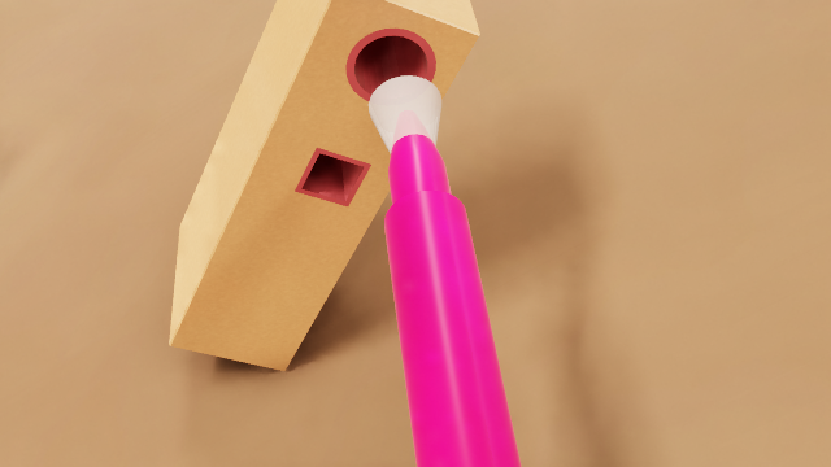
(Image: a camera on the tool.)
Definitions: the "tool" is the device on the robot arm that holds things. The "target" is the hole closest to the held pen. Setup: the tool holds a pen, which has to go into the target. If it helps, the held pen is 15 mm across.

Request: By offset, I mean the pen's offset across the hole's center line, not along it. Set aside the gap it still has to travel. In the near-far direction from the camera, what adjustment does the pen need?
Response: Move it farther from the camera.

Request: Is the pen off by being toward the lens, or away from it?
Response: Toward the lens, 0.9 mm.

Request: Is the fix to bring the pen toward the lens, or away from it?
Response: Away from the lens, 0.9 mm.

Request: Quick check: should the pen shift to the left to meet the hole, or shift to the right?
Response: It should shift to the left.

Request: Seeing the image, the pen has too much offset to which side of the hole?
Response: The right

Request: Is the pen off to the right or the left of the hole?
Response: It's off to the right.

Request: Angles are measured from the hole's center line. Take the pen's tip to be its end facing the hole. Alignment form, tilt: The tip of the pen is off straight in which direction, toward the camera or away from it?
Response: The tip is off straight by 4° toward the camera.
